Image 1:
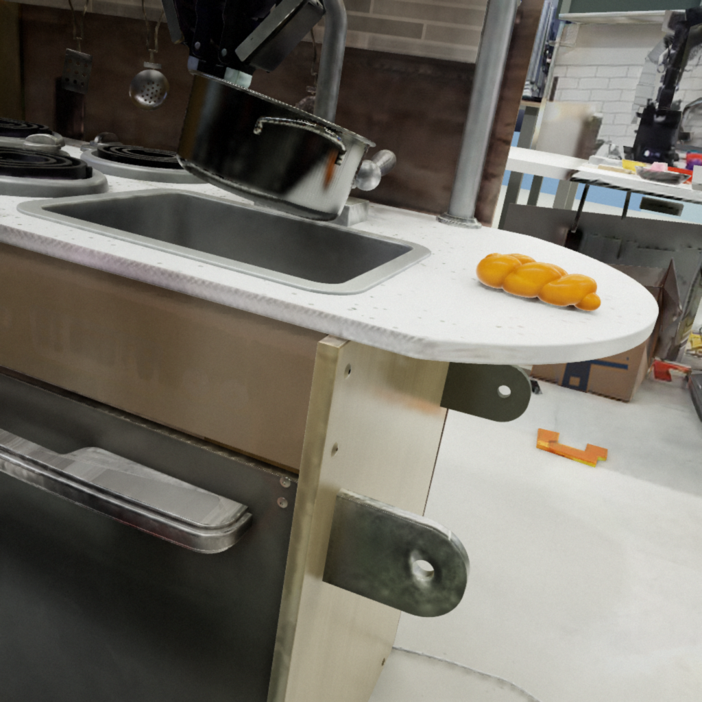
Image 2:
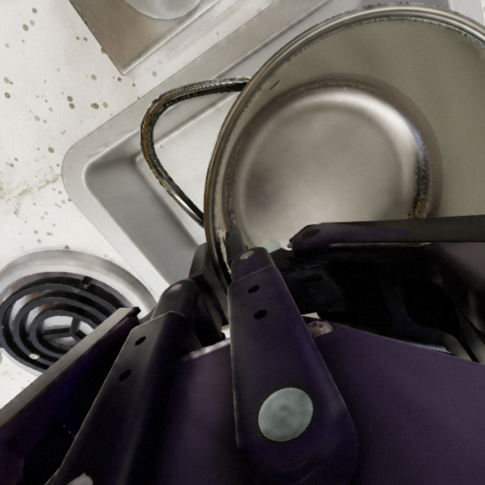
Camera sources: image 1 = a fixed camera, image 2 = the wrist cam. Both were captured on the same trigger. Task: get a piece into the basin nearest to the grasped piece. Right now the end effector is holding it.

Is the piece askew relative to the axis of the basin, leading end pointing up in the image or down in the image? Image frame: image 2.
Down
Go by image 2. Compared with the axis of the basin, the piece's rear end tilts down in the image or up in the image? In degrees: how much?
Up, 13°
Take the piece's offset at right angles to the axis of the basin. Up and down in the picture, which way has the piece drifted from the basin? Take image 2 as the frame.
Up
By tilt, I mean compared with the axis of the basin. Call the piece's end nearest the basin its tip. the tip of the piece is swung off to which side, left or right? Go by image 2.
left
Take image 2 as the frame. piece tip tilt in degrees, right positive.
-3
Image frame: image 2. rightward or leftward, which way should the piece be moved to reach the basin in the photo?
leftward
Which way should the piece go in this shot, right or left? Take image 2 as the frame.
It should go left.
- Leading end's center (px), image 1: (256, 195)
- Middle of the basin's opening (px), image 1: (238, 227)
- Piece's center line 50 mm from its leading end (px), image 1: (280, 125)
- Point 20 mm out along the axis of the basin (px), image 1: (241, 200)
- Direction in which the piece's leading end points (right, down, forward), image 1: [-0.35, 0.90, 0.26]
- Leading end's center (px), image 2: (323, 196)
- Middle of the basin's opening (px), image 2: (292, 191)
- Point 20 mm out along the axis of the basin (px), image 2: (298, 200)
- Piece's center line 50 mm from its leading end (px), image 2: (368, 206)
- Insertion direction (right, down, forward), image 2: [-0.03, -0.45, 0.89]
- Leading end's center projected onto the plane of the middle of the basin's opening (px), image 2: (312, 183)
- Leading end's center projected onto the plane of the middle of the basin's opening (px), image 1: (253, 232)
